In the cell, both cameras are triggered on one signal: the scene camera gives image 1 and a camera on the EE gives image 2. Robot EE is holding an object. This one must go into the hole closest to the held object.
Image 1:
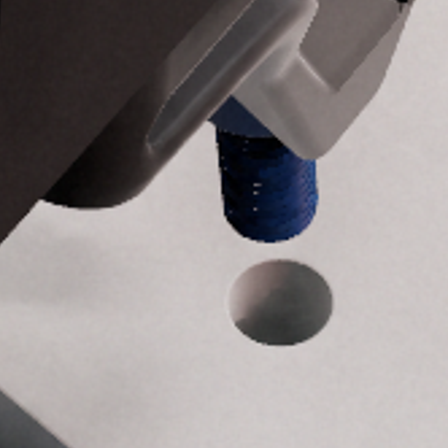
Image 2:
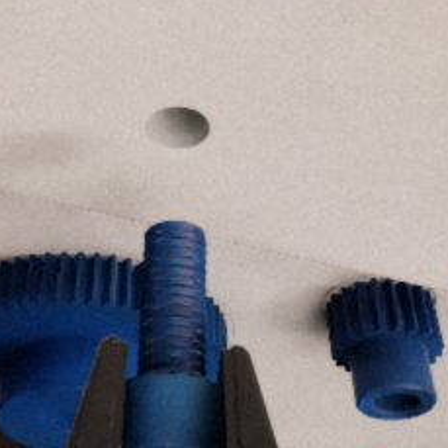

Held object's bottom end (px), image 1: (270, 206)
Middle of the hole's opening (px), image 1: (279, 302)
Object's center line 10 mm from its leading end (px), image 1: (265, 142)
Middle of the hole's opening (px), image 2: (176, 129)
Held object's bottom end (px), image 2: (175, 236)
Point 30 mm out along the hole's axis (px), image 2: (175, 326)
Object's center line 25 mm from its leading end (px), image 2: (169, 437)
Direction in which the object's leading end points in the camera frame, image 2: [0.05, -0.76, 0.65]
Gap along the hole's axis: 16 mm
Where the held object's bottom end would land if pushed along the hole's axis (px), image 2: (176, 137)
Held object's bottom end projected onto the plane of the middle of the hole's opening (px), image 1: (270, 317)

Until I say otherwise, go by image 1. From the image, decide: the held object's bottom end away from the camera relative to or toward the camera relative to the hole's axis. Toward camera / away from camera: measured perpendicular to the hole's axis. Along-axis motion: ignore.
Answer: Toward

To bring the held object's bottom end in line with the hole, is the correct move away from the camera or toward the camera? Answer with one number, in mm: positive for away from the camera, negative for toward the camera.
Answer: 2

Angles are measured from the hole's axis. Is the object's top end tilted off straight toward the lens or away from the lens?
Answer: Toward the lens, 3.5 degrees.

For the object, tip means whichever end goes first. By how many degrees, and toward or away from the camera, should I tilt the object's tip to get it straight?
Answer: 3.5 degrees, toward the camera.
